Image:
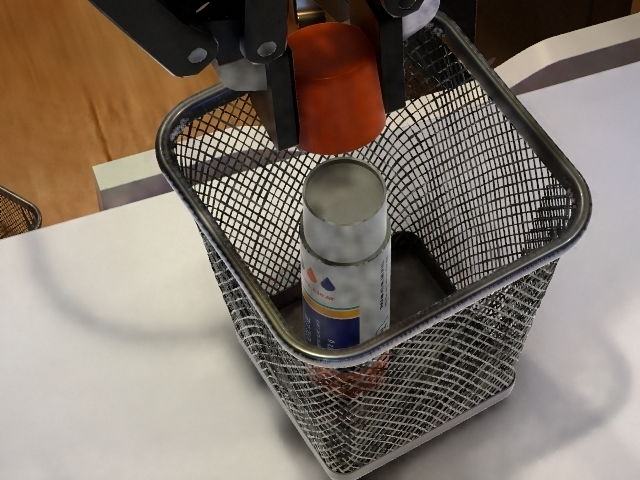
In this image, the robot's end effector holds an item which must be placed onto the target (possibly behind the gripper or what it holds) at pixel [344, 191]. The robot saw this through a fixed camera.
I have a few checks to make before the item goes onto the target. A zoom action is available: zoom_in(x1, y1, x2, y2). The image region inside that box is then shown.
zoom_in(170, 0, 490, 320)
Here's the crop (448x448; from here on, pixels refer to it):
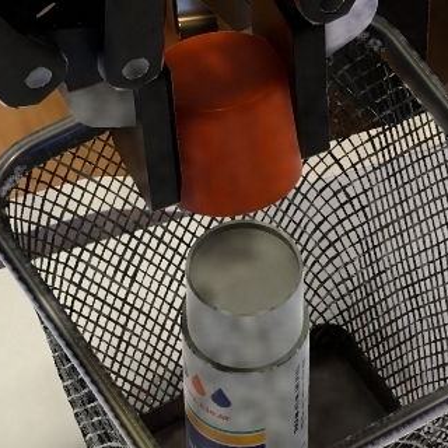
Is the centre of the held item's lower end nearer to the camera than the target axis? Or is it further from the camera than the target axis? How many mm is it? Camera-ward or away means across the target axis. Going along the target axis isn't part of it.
Further, 5.1 mm
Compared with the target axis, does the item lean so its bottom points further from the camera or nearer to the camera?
Nearer
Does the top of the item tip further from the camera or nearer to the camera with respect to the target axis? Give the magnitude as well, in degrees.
Further, 16.9°
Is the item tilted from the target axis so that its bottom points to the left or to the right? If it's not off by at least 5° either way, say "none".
Right
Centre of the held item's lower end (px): (233,174)
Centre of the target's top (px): (244,267)
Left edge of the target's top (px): (184,268)
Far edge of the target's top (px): (243,218)
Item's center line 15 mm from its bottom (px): (222,112)
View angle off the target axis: 34.4°
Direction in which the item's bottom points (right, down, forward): [0.15, 0.76, 0.64]
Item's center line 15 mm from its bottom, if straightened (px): (232,128)
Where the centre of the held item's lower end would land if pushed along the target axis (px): (234,247)
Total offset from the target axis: 5.4 mm
